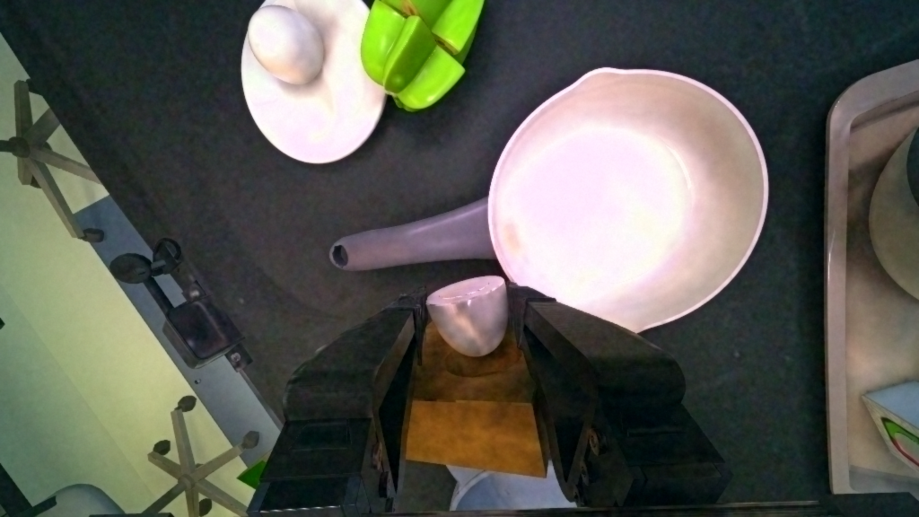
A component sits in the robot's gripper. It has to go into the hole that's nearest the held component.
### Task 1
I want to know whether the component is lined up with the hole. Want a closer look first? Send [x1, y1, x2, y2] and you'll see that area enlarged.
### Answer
[410, 240, 580, 410]
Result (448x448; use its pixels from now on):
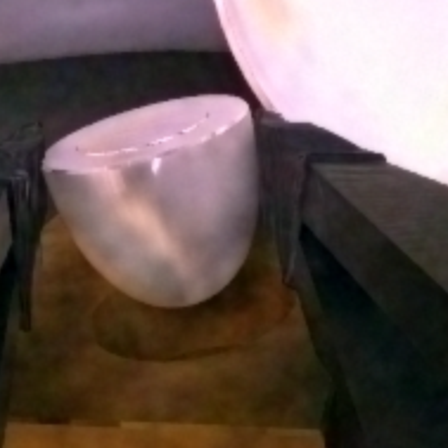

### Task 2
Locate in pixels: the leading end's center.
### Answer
(191, 296)

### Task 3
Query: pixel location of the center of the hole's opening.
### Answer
(192, 303)

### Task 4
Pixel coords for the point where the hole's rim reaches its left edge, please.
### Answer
(89, 325)

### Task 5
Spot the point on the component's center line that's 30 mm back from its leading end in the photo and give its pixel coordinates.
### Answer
(143, 133)

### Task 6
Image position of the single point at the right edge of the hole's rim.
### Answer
(295, 282)

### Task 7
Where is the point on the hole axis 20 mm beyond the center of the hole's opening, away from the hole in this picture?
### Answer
(169, 196)

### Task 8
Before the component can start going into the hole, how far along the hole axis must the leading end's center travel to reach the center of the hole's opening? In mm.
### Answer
2 mm

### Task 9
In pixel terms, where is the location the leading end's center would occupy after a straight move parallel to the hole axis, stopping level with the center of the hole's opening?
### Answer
(193, 307)

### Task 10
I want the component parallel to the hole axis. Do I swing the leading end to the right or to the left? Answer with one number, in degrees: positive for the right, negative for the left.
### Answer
-3.9

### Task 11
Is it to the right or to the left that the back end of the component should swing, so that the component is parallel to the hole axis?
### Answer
Right

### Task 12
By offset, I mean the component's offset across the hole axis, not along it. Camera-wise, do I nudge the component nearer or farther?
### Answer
farther

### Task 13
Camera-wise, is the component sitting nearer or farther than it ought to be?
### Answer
nearer
